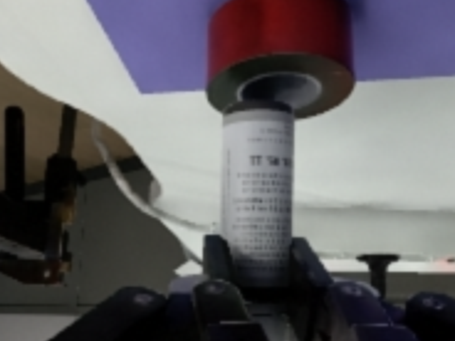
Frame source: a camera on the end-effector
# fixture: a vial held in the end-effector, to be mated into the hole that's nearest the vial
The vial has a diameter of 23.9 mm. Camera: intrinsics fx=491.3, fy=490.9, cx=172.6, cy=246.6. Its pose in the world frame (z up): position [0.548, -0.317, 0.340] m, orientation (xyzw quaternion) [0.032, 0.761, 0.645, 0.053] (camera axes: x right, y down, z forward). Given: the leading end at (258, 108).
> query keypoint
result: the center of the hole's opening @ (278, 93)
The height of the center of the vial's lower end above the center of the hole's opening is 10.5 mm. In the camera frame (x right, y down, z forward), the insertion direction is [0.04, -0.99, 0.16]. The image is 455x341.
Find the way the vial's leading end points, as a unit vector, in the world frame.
[0.00, -0.17, -0.99]
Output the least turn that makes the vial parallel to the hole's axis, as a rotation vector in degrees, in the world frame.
[10, 0, 0]
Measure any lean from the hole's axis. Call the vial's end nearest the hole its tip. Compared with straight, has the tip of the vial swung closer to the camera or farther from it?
closer
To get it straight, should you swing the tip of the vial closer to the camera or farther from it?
farther
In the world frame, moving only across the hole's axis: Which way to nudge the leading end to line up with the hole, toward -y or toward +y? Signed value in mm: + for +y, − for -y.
+10.9
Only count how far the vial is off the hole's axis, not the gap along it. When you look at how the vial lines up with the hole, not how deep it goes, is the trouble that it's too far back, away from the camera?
No
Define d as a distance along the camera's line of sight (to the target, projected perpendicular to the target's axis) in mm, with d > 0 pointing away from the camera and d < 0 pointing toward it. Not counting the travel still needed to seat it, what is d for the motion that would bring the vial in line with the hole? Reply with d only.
11.4
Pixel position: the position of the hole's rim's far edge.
(277, 110)
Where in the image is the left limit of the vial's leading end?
(223, 109)
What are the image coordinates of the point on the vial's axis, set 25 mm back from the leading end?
(256, 182)
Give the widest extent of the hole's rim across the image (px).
77 px
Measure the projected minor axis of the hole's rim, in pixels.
35 px
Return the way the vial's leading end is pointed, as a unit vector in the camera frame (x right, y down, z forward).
[0.02, -1.00, -0.01]
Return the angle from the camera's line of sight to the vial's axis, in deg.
75 degrees
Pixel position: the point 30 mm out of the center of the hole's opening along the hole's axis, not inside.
(278, 174)
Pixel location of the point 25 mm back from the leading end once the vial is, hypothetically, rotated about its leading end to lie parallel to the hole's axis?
(257, 179)
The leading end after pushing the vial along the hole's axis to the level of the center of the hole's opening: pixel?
(258, 79)
